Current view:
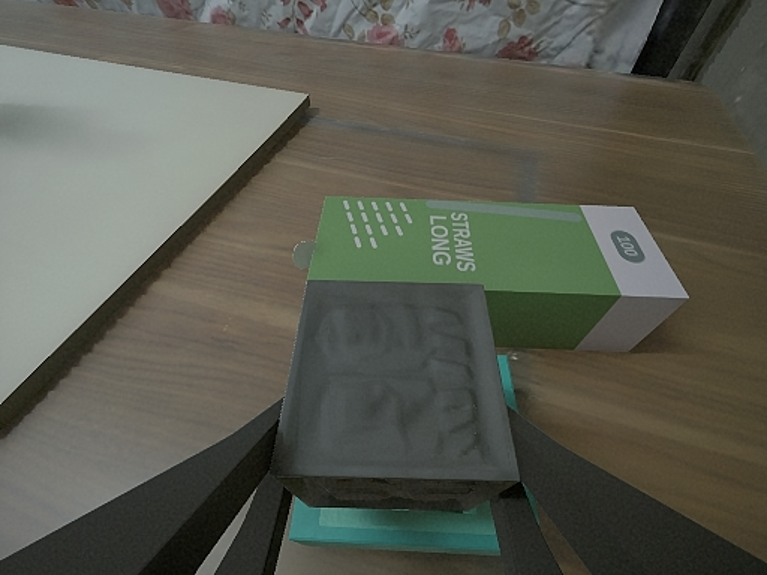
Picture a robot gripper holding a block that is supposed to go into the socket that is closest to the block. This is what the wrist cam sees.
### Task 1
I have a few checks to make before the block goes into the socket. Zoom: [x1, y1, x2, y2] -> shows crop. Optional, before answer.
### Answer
[260, 255, 580, 575]
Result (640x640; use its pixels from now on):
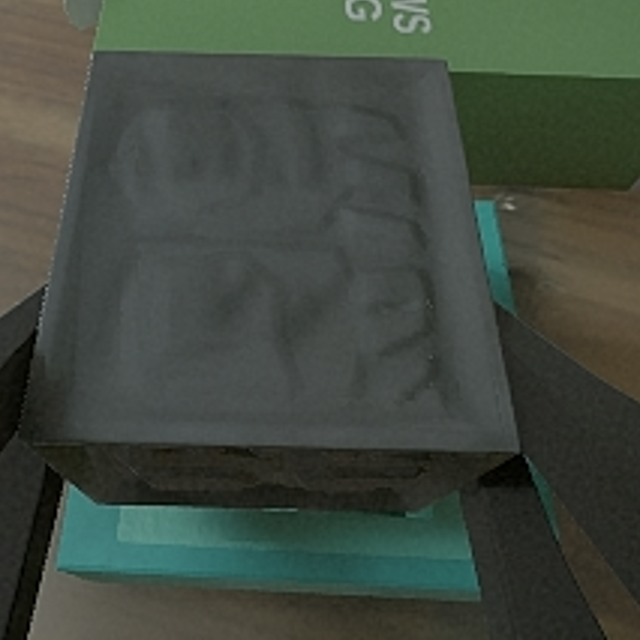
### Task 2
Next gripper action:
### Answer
Shift the block 7.7 mm right and 4.4 mm farther from the camera. Then push it straight in.
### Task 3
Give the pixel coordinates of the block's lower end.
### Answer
[258, 342]
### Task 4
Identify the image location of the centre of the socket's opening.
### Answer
[293, 366]
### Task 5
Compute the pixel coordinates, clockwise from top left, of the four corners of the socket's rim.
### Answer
[181, 244], [406, 254], [433, 518], [154, 504]
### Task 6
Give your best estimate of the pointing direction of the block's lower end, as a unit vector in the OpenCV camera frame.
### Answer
[-0.01, 0.61, 0.79]
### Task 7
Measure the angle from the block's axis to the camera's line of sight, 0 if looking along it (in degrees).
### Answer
17
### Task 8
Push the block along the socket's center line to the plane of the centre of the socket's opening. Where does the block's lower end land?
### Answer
[255, 380]
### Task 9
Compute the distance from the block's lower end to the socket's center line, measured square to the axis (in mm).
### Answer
8.8
